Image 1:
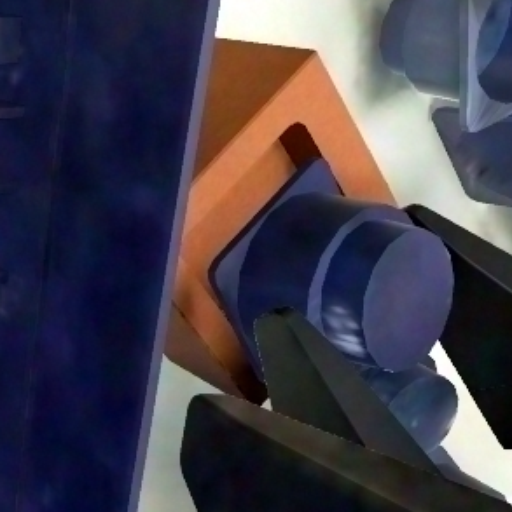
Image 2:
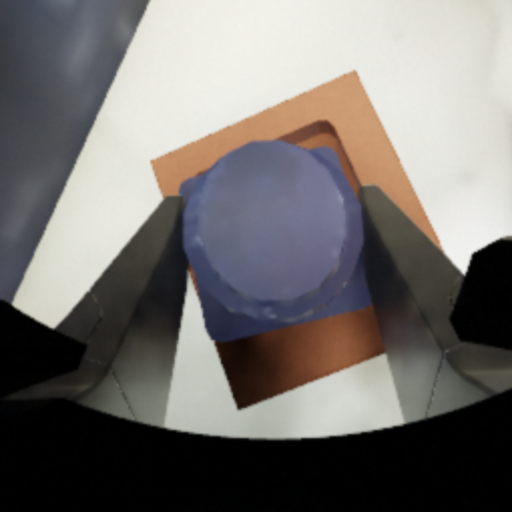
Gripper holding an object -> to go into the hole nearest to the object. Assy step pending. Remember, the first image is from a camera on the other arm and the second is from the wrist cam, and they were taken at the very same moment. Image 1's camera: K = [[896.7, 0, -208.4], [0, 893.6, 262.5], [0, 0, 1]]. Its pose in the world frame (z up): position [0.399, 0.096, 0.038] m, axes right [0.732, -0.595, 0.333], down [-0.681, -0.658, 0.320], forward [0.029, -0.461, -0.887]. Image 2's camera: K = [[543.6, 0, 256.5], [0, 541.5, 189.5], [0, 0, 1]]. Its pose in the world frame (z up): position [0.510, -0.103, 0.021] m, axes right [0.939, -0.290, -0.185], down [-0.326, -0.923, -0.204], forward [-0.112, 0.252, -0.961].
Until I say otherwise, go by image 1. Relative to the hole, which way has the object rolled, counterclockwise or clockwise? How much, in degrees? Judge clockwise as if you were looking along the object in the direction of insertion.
clockwise, 8 deg

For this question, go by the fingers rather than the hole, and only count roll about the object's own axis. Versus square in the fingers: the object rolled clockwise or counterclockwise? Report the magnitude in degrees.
counterclockwise, 11 deg

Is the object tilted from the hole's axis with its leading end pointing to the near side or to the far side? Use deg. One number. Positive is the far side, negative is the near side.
-3

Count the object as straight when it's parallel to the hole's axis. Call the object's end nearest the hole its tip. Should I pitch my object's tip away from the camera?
Yes.

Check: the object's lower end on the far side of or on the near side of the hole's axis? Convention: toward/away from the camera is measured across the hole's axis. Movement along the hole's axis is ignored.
far side

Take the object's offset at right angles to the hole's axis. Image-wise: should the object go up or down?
Up

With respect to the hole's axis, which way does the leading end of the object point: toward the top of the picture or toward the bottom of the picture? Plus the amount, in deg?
down, 8 deg
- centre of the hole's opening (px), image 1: [273, 237]
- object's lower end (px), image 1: [288, 272]
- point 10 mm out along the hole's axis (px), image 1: [306, 249]
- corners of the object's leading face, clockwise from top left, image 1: [315, 150], [365, 275], [263, 389], [203, 270]
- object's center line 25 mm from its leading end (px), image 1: [390, 297]
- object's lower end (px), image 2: [274, 241]
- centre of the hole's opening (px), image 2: [286, 217]
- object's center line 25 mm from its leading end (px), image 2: [271, 221]
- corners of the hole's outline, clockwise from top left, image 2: [186, 178], [329, 115], [397, 262], [241, 325]
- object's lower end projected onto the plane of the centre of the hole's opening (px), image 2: [278, 244]
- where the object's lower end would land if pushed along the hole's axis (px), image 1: [269, 265]

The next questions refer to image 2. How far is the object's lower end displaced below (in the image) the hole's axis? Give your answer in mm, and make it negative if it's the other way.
7.1

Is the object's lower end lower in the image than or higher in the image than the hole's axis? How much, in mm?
lower, 7.1 mm
